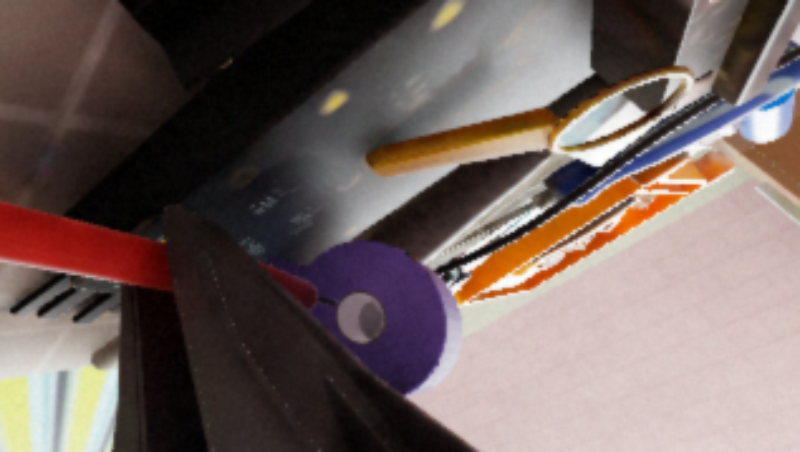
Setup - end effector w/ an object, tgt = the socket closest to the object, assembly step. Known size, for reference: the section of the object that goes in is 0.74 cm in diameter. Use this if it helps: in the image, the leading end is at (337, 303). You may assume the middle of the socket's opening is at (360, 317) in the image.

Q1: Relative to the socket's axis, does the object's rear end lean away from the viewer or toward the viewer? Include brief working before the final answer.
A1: If it were straight, the object would be seen about 22° from end-on
It's seen about 31° from end-on
Its rear end leans 31 - 22 = 9° away from the viewer, so its leading end points toward the viewer
=> away
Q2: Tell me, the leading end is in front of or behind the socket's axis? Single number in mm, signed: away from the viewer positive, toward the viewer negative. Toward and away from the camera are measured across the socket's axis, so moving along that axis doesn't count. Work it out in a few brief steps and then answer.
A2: Leading end at (337, 303), socket at (360, 317)
Gap along the axis ≈ 1.9 mm
Pushed straight in, it lands at (340, 304)
Its miss has a component of 22.0 px away from the viewer
Scale that way ≈ 4.09 px/mm
Offset = 22.0 / 4.09 = 5.4 mm
=> 5.4
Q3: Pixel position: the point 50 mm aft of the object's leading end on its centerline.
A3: (186, 270)
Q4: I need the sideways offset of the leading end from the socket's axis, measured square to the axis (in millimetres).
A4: 5.7 mm
